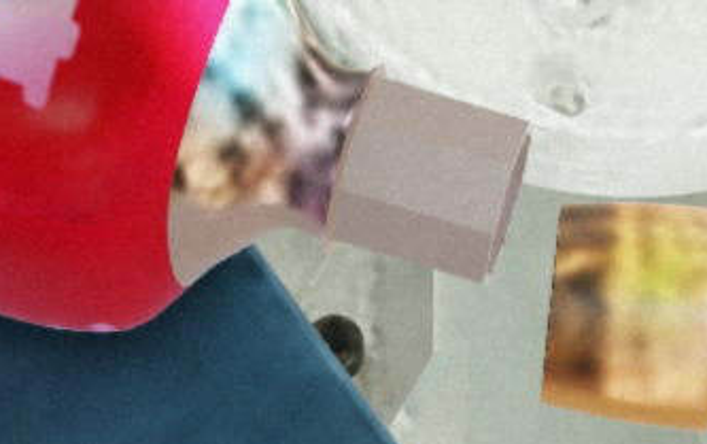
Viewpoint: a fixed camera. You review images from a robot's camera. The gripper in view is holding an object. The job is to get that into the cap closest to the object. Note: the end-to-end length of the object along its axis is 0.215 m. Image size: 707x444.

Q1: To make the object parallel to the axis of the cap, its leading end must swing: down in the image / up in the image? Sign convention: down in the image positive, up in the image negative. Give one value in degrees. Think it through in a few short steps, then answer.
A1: Leading end at (509, 204)
50 mm back along its center line: (161, 99)
If it were straight, that would be at (144, 163)
The difference has a component of 66.0 px up in the image
At about 7.33 px/mm, that's 66.0 / 7.33 = 9.0 mm
Its back end leans asin(9.0 / 50) = 10° that way, so its leading end points down in the image
Answer: -10
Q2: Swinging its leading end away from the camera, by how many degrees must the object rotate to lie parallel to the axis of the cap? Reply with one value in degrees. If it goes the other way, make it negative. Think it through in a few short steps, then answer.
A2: If it were straight, the object would be seen about 91° from end-on
It's seen about 95° from end-on
Its back end leans 95 - 91 = 4° away from the camera, so its leading end points toward the camera
Answer: 4
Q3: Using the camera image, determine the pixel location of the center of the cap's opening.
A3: (550, 303)
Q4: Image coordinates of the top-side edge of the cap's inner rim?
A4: (560, 208)
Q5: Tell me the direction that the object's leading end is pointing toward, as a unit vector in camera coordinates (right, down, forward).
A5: [0.96, 0.29, 0.04]
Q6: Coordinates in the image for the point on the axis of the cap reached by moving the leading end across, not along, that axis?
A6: (499, 297)
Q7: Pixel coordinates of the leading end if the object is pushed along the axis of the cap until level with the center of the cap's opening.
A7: (560, 210)
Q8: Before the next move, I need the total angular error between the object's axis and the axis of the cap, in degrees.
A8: 11 deg
